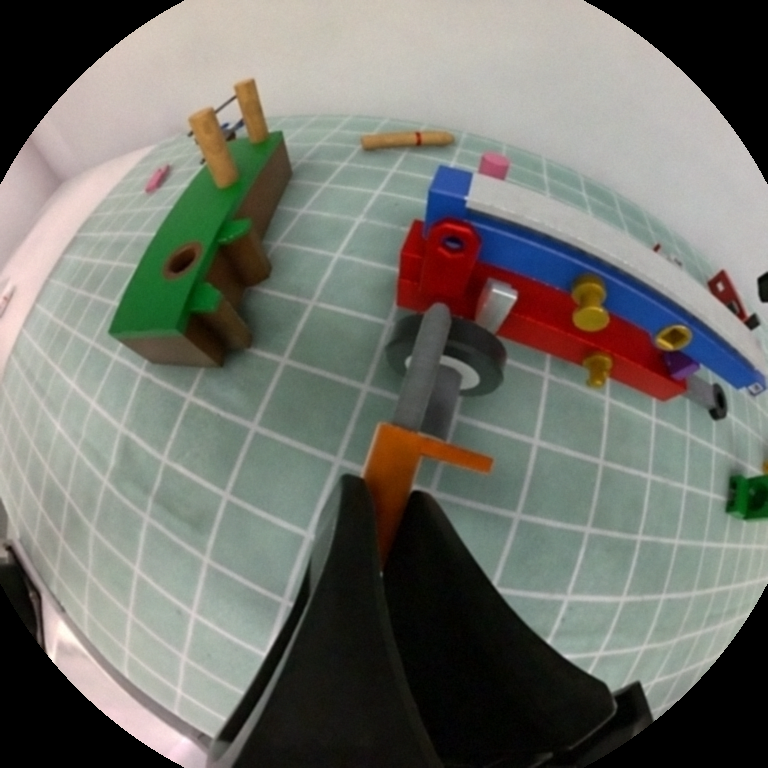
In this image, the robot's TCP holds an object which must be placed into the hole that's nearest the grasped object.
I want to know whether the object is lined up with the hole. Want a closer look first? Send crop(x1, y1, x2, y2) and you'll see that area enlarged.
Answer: crop(340, 180, 570, 410)
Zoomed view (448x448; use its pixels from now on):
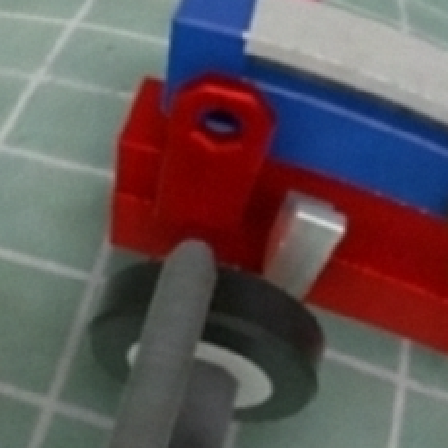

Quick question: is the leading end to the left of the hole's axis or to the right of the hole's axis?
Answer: Right

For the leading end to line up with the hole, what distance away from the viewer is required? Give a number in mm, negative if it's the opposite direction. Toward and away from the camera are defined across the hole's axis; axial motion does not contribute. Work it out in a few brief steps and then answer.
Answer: Leading end at (197, 246), hole at (218, 130)
Gap along the axis ≈ 29.2 mm
Pushed straight in, it lands at (229, 122)
Its miss has a component of 10.2 px toward the viewer
Scale that way ≈ 3.92 px/mm
Offset = 10.2 / 3.92 = 2.6 mm
Answer: 2.6

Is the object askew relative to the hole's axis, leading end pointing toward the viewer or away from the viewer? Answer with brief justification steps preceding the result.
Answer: If it were straight, the object would be seen about 54° from end-on
It's seen about 63° from end-on
Its rear end leans 63 - 54 = 9° away from the viewer, so its leading end points toward the viewer
Answer: Toward

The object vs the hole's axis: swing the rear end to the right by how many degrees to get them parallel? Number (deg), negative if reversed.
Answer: 1

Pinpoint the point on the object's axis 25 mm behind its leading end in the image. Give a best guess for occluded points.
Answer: (150, 402)

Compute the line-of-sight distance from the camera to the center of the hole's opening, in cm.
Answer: 11.1 cm

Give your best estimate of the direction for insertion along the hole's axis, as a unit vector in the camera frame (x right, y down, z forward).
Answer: [0.30, -0.90, 0.31]

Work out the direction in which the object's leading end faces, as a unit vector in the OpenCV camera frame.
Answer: [0.31, -0.94, 0.16]

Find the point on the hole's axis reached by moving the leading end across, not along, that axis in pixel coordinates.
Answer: (185, 253)
